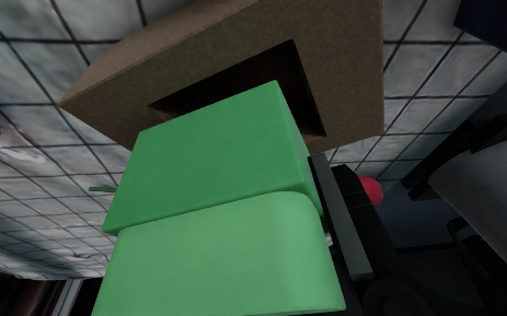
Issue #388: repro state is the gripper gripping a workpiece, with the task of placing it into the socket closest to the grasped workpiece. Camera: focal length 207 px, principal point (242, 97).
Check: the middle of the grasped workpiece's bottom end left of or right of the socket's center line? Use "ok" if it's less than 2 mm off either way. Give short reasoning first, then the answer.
Leading end at (235, 147), socket at (247, 123)
Gap along the axis ≈ 9.0 mm
Pushed straight in, it lands at (234, 133)
Its miss has a component of 13.7 px left
Scale that way ≈ 1.97 px/mm
Offset = 13.7 / 1.97 = 7.0 mm
Final answer: Left

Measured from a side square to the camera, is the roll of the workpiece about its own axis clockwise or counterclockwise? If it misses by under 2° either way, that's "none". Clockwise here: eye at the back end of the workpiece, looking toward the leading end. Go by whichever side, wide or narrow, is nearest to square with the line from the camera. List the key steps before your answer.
Across its leading end, its midline runs from (182, 164) to (298, 128)
Square to the camera, that would run from (170, 150) to (299, 144)
So it's rolled about 25° counterclockwise
Final answer: Counterclockwise

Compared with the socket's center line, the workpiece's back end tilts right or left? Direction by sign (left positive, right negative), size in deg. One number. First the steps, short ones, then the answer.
Leading end at (235, 147)
50 mm back along its center line: (240, 285)
If it were straight, that would be at (244, 285)
The difference has a component of 3.7 px left
At about 3.26 px/mm, that's 3.7 / 3.26 = 1.1 mm
Its back end leans asin(1.1 / 50) = 1° that way, so its leading end points right
Final answer: 1

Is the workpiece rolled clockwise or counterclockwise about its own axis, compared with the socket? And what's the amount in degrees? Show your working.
Across its leading end, its midline runs from (182, 164) to (298, 128)
Matched to the socket, that would run from (182, 165) to (297, 127)
So it's rolled about 1° clockwise
Final answer: 1° clockwise

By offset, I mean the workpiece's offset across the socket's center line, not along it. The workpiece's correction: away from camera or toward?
Toward the camera.

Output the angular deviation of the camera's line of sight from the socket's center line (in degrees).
49

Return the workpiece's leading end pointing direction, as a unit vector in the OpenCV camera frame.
[-0.05, -0.67, 0.74]

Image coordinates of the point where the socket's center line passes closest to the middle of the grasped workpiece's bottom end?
(249, 137)
